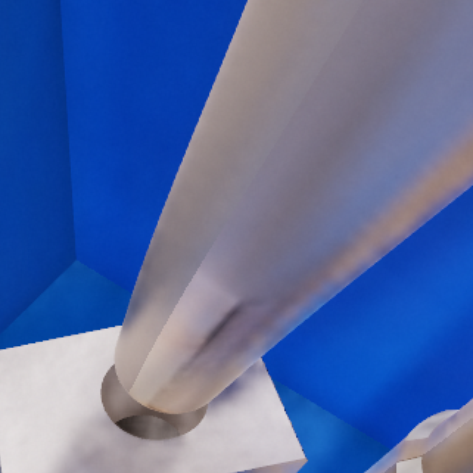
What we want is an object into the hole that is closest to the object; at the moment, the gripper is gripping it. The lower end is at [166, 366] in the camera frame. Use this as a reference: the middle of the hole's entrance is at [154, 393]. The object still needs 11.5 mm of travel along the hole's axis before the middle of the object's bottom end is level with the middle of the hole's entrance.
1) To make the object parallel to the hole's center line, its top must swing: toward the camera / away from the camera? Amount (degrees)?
Away, 11°
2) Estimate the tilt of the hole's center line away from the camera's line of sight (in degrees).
28°
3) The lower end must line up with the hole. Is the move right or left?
Left
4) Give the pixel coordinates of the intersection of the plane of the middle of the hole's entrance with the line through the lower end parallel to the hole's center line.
[160, 396]
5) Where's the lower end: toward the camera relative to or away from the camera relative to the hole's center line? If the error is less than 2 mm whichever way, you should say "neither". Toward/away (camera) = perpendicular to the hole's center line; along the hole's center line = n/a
neither
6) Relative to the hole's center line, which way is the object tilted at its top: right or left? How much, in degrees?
Right, 9°
